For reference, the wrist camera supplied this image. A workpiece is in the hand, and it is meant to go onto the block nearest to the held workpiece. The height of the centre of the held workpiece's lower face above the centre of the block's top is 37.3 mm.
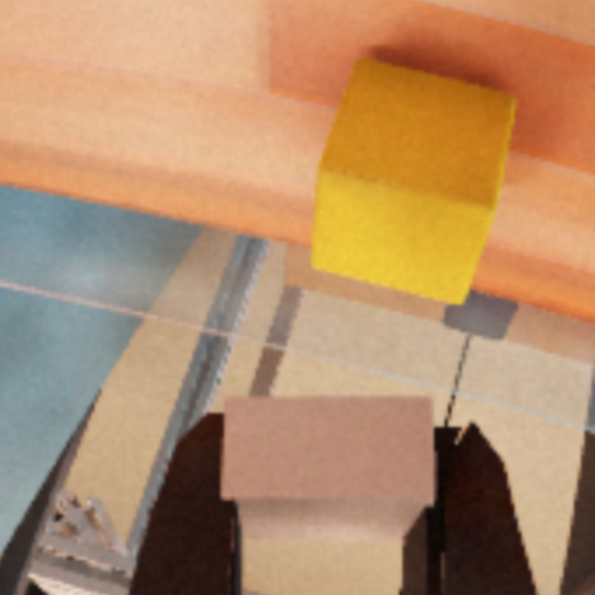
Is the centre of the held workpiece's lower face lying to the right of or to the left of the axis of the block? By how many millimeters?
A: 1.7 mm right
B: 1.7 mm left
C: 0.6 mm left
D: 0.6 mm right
B

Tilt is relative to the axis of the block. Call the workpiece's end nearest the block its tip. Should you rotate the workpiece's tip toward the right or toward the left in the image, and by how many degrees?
Toward the right, 14.2°

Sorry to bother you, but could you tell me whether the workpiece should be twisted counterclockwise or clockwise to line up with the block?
Clockwise

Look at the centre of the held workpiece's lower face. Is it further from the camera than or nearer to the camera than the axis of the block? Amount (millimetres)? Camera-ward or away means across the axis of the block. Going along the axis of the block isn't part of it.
0.0 mm

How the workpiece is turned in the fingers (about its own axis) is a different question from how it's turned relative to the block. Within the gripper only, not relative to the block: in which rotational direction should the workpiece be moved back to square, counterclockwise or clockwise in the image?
Clockwise

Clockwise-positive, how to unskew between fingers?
+5.7°

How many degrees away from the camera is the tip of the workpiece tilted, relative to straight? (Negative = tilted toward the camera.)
-5.7°

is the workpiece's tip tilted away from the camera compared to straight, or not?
no

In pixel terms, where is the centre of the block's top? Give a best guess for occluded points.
(395, 242)

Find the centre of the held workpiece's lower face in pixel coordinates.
(332, 429)

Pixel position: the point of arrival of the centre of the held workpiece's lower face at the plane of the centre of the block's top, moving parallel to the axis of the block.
(385, 240)

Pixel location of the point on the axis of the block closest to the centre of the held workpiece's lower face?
(343, 432)
